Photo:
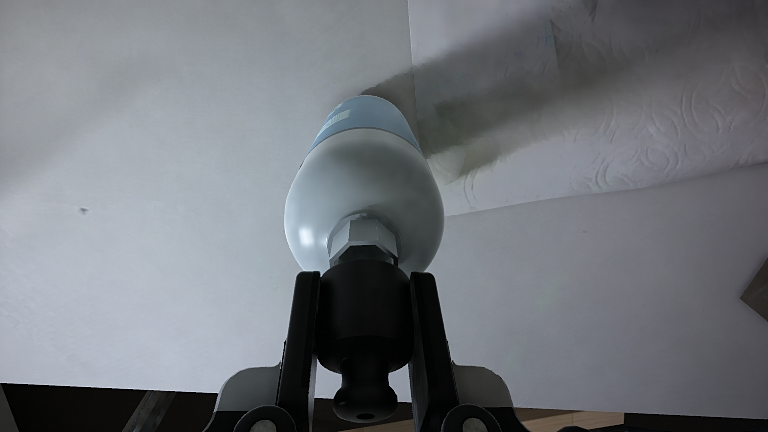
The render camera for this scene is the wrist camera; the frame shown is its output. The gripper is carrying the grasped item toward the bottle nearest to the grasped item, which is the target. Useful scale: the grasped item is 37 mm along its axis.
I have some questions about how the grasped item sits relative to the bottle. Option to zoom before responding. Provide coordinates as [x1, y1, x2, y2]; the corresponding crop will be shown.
[240, 142, 530, 432]
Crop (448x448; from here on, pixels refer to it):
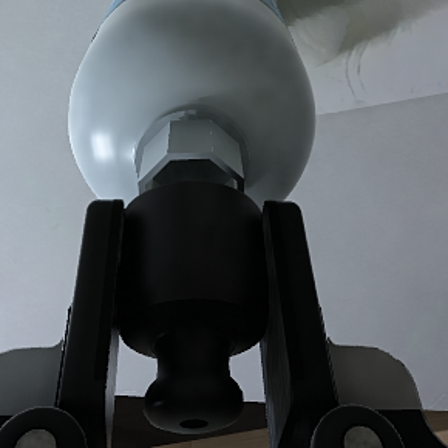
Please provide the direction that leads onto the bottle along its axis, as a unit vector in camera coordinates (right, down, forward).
[-0.04, -0.39, 0.92]
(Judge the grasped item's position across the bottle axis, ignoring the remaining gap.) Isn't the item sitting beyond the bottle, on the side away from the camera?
Yes
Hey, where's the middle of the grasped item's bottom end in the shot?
x=192, y=221
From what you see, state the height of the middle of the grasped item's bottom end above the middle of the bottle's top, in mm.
6.1
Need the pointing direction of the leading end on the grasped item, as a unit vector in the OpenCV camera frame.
[-0.04, -0.73, 0.68]
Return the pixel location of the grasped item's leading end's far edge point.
x=190, y=258
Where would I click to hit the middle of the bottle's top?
x=191, y=199
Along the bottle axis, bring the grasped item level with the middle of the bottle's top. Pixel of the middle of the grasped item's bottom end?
x=192, y=204
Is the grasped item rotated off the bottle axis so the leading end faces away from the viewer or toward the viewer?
toward
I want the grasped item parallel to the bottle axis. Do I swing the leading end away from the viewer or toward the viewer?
away
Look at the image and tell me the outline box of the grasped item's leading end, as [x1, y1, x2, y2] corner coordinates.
[119, 177, 263, 258]
